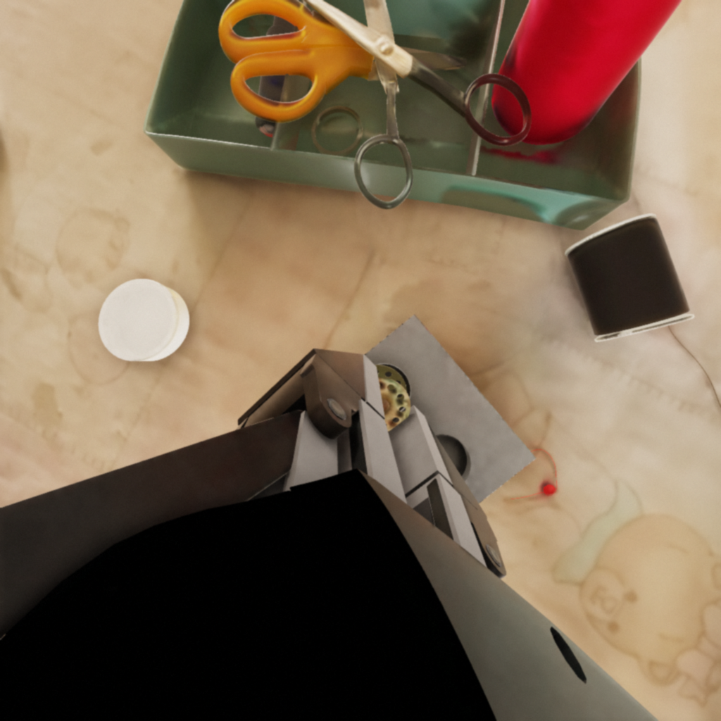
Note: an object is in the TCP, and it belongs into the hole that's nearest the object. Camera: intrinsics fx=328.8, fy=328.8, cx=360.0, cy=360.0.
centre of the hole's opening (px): (384, 390)
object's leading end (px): (378, 390)
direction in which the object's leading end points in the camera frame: [0.05, -0.36, 0.93]
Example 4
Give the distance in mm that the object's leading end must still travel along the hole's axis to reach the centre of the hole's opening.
Hard to tell when looking along the axis: roughly 14 to 29 mm. A side view would settle it.
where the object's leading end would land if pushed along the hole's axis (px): (379, 389)
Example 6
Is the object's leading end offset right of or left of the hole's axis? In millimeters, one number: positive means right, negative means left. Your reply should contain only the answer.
-2.0
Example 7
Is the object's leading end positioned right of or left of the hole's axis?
left
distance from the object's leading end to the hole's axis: 2.0 mm
